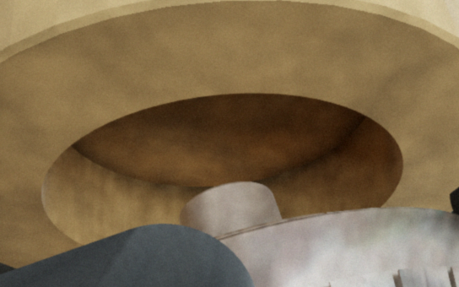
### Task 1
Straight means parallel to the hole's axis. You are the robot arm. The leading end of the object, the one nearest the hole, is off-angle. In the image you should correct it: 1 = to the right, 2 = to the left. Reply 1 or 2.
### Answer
1
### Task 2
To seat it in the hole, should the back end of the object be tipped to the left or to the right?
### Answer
left
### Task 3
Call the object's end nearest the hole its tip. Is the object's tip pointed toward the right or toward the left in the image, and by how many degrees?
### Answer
Toward the left, 9°
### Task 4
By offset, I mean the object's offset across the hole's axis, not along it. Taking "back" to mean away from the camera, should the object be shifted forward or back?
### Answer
back
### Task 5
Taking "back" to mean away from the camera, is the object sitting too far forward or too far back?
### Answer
too far forward
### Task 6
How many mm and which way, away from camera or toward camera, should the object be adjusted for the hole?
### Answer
5.6 mm away from the camera.
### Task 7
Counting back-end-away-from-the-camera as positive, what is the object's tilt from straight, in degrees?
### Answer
-2 degrees
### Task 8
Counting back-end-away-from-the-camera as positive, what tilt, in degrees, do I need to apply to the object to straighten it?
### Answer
2 degrees
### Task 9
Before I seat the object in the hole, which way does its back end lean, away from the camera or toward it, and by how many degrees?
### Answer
Toward the camera, by 2 degrees.
